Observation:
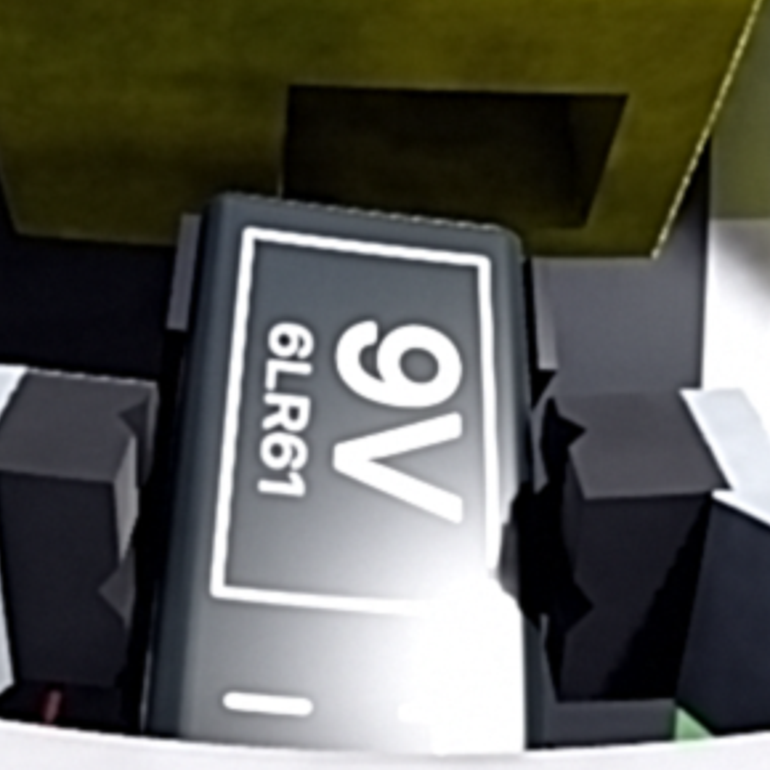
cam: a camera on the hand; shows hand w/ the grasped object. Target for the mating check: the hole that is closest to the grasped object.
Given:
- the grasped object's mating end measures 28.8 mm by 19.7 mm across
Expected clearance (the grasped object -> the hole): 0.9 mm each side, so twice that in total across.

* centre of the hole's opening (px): (444, 164)
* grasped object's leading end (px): (347, 256)
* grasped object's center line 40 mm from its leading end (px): (329, 721)
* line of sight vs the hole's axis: 54 deg
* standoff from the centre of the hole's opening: 11.3 mm
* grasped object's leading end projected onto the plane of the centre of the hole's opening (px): (349, 152)
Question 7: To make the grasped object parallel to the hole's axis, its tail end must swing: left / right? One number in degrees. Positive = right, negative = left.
1
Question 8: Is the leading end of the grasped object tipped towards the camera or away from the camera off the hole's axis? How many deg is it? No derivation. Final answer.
0 deg
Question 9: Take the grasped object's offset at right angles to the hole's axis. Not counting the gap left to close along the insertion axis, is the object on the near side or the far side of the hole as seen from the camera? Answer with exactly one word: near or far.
near
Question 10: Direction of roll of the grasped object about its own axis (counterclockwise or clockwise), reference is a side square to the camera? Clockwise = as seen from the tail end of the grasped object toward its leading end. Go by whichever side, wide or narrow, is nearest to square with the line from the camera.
clockwise
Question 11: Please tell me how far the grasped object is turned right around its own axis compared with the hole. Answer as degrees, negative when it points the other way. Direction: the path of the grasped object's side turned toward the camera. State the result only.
8
